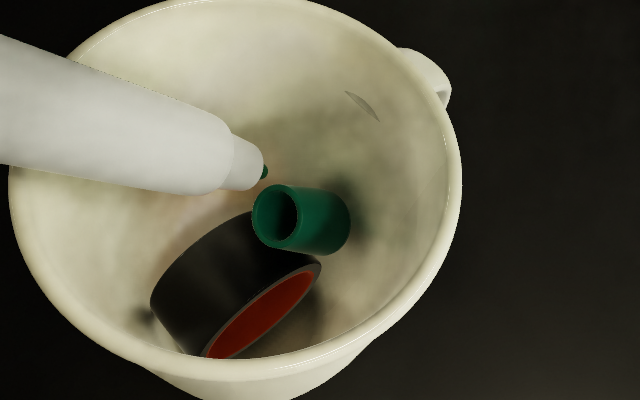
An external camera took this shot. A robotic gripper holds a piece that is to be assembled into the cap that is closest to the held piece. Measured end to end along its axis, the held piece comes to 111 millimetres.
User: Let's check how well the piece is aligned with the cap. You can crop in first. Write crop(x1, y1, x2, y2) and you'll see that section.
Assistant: crop(70, 60, 340, 330)
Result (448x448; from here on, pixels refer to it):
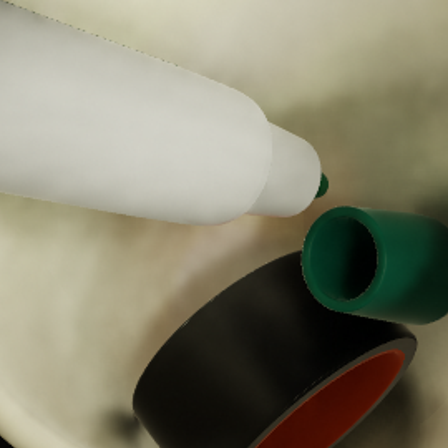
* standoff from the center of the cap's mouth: 10 mm
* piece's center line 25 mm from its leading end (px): (197, 152)
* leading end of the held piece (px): (320, 185)
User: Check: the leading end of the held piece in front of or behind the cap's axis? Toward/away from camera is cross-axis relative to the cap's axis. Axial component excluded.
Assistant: in front
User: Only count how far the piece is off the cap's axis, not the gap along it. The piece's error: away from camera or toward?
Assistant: Toward the camera.
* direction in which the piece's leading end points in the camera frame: [0.51, 0.12, 0.85]
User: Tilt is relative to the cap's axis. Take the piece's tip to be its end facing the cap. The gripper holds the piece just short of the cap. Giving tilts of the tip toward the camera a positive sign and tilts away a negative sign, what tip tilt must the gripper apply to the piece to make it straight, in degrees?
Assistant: +3°
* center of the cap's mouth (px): (341, 258)
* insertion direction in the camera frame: [0.55, 0.13, 0.82]
